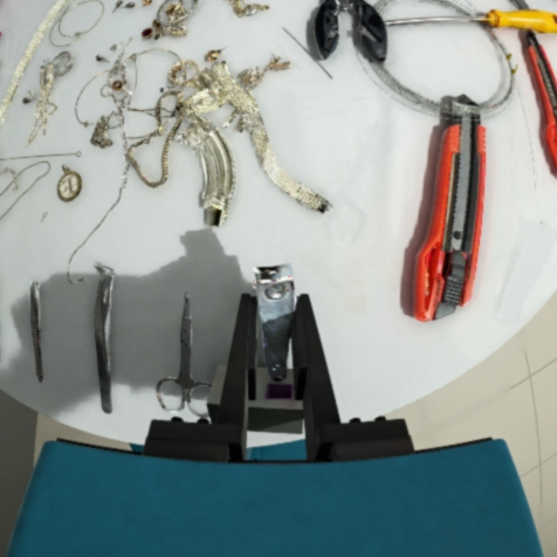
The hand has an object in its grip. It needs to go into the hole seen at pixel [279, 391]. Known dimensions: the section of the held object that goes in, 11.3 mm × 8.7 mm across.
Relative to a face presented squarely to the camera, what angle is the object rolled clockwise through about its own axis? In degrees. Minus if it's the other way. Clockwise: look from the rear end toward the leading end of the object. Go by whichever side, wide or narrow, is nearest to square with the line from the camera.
0
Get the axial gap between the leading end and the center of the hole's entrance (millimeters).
1 mm
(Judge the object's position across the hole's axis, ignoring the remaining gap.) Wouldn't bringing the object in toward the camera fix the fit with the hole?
Yes
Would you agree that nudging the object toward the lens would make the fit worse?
No
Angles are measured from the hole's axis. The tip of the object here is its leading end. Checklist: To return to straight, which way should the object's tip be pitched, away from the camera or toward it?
The tip should be pitched 9° toward the camera.
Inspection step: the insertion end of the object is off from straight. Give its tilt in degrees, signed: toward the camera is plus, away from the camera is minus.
-9°
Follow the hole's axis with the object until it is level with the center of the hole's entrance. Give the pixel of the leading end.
(277, 379)
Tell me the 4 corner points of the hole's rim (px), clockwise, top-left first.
(268, 383), (292, 385), (291, 399), (266, 398)
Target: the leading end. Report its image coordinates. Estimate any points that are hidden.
(277, 377)
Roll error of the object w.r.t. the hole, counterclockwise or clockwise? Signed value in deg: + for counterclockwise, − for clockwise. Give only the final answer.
+5
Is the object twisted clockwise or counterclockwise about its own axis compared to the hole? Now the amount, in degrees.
counterclockwise, 5°
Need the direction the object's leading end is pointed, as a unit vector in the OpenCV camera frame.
[0.05, 0.76, 0.65]
